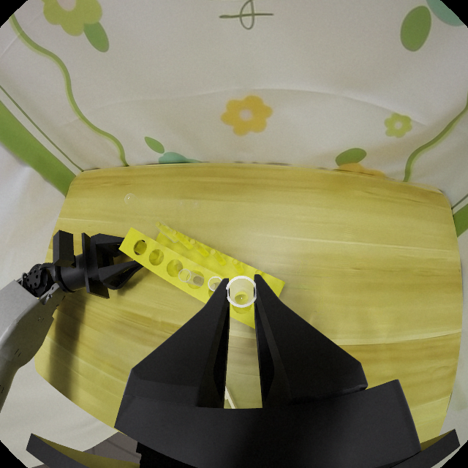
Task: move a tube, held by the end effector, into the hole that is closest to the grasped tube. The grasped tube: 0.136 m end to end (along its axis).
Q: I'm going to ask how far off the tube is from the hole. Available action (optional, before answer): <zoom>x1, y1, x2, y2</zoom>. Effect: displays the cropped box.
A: <zoom>200, 260, 300, 360</zoom>
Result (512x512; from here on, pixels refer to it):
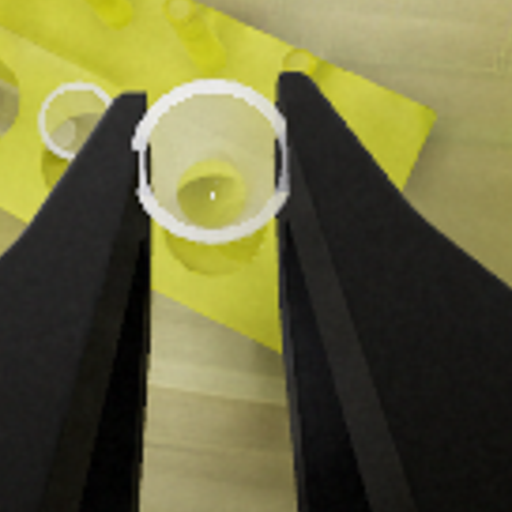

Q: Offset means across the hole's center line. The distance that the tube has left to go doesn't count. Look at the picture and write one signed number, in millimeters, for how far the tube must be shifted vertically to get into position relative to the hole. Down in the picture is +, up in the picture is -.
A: +6 mm

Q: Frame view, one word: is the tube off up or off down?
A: up

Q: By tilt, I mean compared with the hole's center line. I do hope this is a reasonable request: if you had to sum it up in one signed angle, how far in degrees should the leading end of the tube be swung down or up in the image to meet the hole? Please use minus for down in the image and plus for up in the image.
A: -2°

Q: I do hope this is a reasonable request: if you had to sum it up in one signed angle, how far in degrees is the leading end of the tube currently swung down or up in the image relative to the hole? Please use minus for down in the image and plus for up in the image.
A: +2°

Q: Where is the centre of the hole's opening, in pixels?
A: [214, 225]

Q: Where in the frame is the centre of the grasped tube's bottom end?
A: [211, 194]

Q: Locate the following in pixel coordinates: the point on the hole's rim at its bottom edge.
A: [214, 276]

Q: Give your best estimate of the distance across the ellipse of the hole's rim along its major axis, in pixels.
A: 103

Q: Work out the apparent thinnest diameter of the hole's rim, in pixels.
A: 101

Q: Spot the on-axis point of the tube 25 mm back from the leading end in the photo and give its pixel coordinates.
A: [211, 191]

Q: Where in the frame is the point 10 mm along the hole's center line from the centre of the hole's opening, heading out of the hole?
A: [209, 224]

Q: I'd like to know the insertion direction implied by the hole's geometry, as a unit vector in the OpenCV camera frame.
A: [0.14, 0.34, 0.93]

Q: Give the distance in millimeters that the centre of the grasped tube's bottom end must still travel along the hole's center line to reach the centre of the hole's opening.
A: Can't tell exactly when looking along the axis: about 3 to 30 mm. A look from the side would help.

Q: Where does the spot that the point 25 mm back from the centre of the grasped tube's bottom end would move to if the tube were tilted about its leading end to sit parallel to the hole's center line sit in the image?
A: [197, 187]

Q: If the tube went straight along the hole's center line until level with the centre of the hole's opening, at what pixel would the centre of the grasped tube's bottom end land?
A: [219, 197]

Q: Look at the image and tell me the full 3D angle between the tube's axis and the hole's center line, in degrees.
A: 6
